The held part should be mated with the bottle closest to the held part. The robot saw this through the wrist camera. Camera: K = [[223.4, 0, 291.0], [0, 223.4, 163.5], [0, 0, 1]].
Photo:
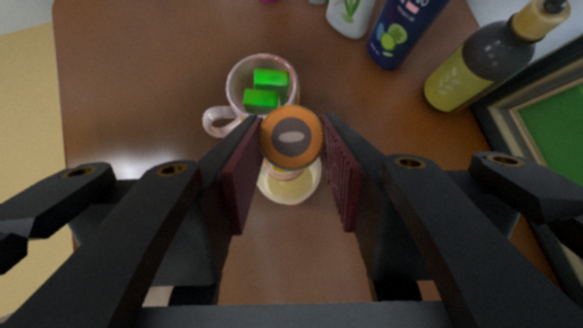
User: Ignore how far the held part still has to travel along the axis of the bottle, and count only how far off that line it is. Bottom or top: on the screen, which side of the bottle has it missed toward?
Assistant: bottom
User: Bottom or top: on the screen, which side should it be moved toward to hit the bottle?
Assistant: top
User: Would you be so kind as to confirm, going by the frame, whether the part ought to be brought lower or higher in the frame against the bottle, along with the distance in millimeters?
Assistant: Higher, 2.7 mm
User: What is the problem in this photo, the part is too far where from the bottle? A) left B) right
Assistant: B
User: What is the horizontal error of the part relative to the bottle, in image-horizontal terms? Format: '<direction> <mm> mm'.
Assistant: right 6.8 mm
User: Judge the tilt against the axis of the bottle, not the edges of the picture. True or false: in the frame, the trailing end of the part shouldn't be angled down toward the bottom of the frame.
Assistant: True
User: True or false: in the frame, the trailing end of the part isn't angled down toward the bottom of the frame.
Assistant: False
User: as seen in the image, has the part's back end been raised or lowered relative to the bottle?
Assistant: it's been lowered.
